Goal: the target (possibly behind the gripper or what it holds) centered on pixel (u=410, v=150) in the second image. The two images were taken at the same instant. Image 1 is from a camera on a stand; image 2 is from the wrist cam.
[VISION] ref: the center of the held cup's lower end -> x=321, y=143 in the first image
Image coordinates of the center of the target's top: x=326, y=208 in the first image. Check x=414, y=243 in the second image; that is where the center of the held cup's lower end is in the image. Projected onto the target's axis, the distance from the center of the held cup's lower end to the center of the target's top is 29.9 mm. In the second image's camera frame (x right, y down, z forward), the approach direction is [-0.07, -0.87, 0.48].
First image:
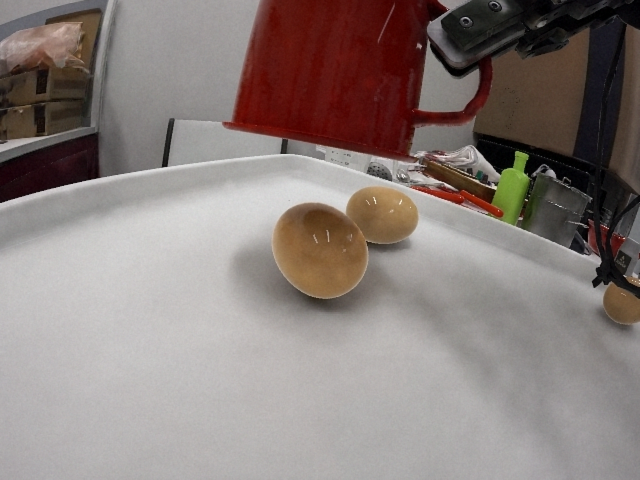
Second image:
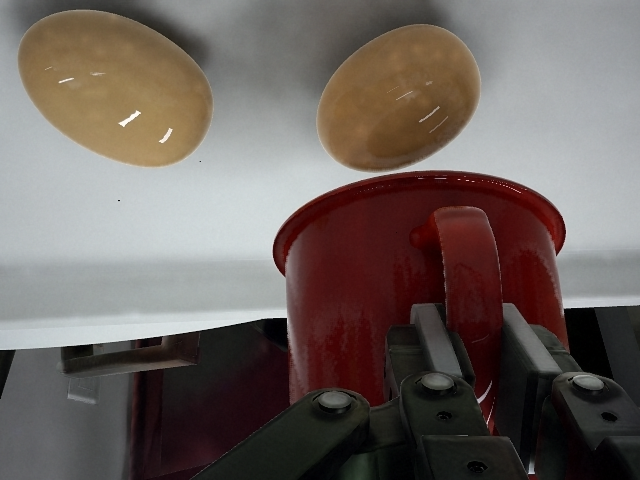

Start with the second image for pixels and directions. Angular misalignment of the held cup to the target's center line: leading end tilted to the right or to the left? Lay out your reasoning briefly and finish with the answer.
Leading end at x=414, y=243
10 mm back along its center line: x=417, y=271
If it were straight, that would be at x=418, y=271
The difference has a component of 1.7 px to the left
At about 3.18 px/mm, that's 1.7 / 3.18 = 0.5 mm
Its tail end leans asin(0.5 / 10) = 3° that way, so its leading end points to the right
Answer: right
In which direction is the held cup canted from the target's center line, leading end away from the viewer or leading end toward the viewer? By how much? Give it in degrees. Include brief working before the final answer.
If it were straight, the held cup would be seen about 62° from end-on
It's seen about 63° from end-on
Its tail end leans 63 - 62 = 1° away from the viewer, so its leading end points toward the viewer
Answer: toward, 1°
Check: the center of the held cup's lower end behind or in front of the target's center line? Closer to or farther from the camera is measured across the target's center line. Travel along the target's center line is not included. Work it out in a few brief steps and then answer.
The second image: leading end at x=414, y=243, target at x=410, y=150
The first image: leading end at x=321, y=143, target at x=326, y=208
Let g be the gap along the axis, d the offset away from the second image's camera, and s the offset to the right in the second image
s ≈ -3.4 mm
In the second image it looks 29.8 mm out along the axis: 0.82 g + 0.57 d = 29.8
In the first image it looks -8.6 mm across the axis (right is positive): -0.98 d - 0.17 s = -8.6
Solving: g = 29.8 mm, d = 9.4 mm
Answer: behind
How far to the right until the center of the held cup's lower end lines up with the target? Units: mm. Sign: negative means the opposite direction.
3.4
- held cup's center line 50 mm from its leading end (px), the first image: x=339, y=43
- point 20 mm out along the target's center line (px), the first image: x=334, y=168
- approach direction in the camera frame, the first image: [-0.17, 0.90, 0.40]
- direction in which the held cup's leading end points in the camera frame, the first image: [-0.18, 0.92, 0.35]
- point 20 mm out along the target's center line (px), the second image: x=418, y=201
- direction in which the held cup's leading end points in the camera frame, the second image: [-0.02, -0.89, 0.46]
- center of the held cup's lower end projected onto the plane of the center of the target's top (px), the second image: x=402, y=167
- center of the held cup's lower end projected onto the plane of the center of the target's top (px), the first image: x=310, y=202
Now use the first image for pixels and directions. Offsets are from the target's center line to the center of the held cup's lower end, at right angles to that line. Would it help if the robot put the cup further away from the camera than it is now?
No
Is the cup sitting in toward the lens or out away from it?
out
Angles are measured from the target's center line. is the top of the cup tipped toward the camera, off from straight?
no
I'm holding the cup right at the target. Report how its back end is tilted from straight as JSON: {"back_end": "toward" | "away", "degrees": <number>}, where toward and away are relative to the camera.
{"back_end": "away", "degrees": 3}
